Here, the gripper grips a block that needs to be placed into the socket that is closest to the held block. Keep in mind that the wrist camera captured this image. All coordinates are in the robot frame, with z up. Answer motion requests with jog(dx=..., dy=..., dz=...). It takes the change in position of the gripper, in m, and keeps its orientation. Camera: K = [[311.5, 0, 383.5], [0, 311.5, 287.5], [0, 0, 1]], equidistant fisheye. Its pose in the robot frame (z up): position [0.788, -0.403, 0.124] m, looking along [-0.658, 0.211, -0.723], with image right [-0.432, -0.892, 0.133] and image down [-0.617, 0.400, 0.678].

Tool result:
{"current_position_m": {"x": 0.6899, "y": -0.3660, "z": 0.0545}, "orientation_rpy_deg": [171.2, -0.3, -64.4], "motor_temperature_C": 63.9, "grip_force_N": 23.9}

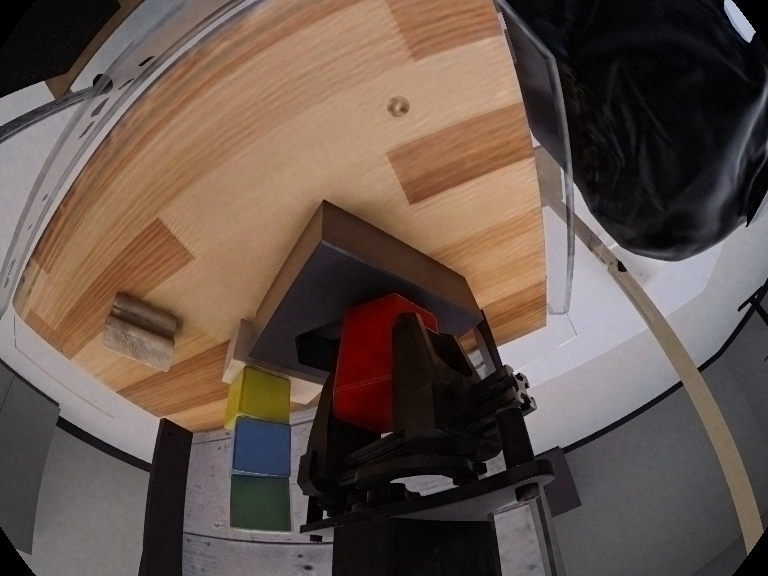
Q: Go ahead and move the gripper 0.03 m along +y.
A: jog(dx=0.0000, dy=0.0300, dz=0.0000)
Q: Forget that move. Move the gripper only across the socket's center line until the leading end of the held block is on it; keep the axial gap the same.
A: jog(dx=-0.0074, dy=0.0315, dz=0.0000)
